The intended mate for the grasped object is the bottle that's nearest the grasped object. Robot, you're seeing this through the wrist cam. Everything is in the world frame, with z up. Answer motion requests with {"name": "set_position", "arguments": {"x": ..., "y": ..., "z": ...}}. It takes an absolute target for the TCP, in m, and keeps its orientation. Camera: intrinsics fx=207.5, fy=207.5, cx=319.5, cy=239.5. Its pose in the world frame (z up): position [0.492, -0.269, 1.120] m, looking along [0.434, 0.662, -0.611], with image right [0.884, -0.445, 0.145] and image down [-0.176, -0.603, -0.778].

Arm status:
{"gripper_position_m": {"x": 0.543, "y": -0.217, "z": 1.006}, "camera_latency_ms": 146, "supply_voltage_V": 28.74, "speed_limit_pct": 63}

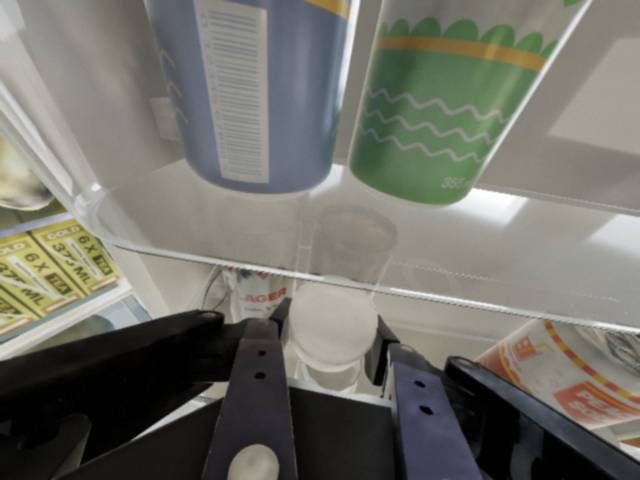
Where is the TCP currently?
{"x": 0.543, "y": -0.217, "z": 1.006}

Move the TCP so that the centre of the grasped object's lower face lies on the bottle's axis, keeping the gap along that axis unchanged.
{"name": "set_position", "arguments": {"x": 0.549, "y": -0.223, "z": 1.006}}

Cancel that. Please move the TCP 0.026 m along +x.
{"name": "set_position", "arguments": {"x": 0.569, "y": -0.217, "z": 1.006}}
